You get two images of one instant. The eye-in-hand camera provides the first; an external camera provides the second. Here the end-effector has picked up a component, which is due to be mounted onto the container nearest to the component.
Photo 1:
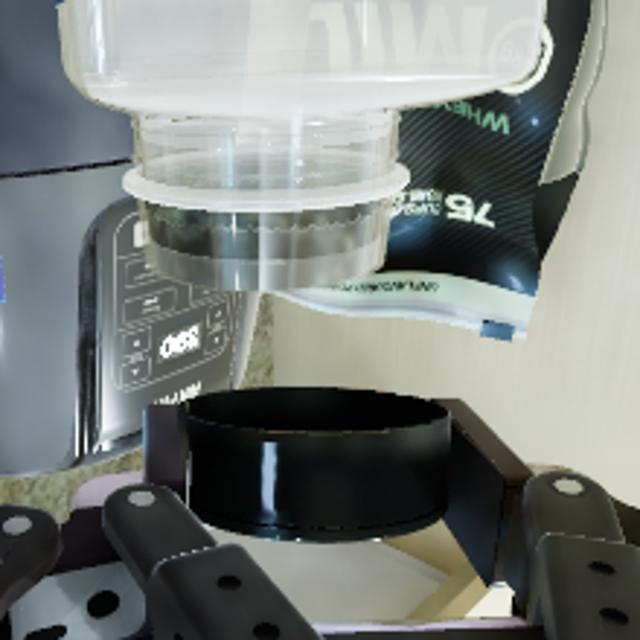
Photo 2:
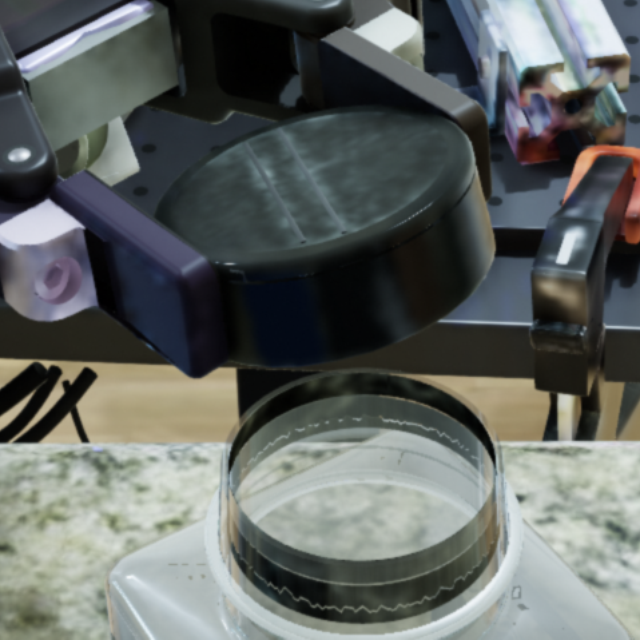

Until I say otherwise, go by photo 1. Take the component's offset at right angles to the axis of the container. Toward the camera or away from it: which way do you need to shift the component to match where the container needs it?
Away
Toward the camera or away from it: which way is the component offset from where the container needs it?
Toward
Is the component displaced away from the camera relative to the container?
No
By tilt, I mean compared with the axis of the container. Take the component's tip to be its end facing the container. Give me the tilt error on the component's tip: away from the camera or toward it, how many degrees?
Away from the camera, 17°
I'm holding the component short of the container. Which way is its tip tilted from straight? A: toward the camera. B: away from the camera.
B
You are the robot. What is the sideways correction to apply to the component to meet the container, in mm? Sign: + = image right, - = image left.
-9.5 mm
